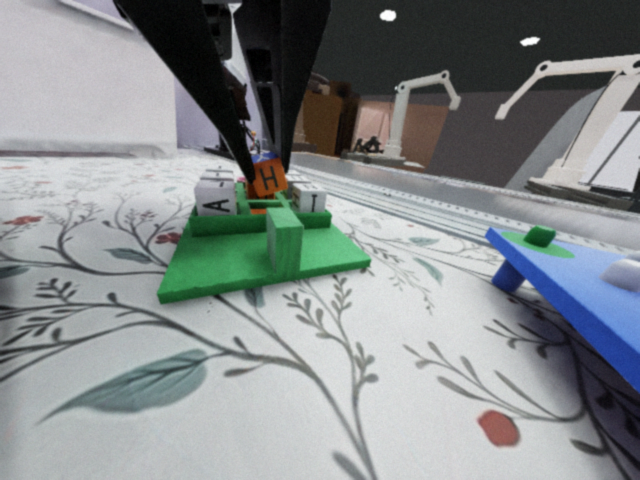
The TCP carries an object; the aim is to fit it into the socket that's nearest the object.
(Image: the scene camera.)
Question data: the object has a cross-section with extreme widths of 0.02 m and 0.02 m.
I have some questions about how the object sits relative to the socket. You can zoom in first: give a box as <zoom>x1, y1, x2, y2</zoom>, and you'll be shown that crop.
<zoom>220, 130, 320, 230</zoom>
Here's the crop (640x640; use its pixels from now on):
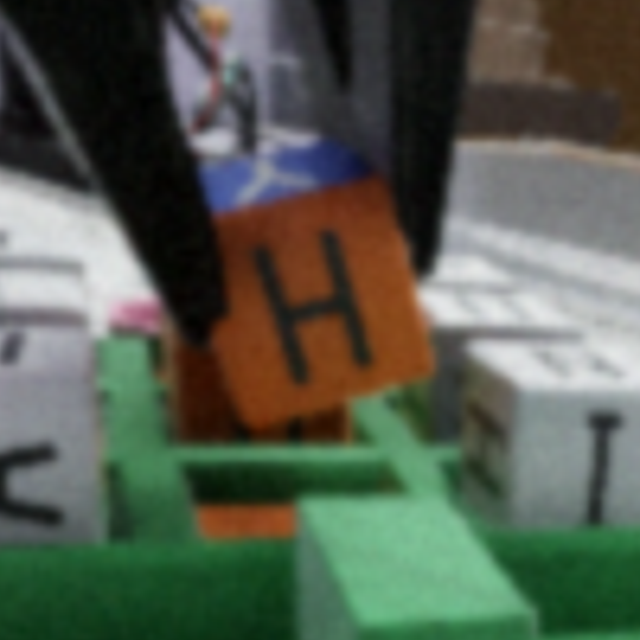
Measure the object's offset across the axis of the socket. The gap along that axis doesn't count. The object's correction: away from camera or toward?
Toward the camera.
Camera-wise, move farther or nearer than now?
Nearer
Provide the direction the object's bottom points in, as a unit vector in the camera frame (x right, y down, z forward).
[0.13, 0.76, 0.63]
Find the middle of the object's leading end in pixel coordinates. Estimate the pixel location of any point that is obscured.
(328, 371)
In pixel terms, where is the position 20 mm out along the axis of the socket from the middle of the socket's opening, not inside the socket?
(299, 304)
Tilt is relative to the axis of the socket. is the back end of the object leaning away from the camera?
no
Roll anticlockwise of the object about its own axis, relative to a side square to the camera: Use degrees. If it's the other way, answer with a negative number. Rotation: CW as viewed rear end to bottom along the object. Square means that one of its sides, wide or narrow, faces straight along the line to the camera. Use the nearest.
2.9
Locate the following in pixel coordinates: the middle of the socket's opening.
(302, 495)
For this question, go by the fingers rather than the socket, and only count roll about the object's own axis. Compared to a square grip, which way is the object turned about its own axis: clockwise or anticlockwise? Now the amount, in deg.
clockwise, 7.9 deg
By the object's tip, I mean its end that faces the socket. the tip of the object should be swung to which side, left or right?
left
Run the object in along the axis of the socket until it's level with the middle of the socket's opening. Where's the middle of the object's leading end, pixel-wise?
(328, 485)
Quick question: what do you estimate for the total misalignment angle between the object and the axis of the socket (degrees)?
18.3 deg
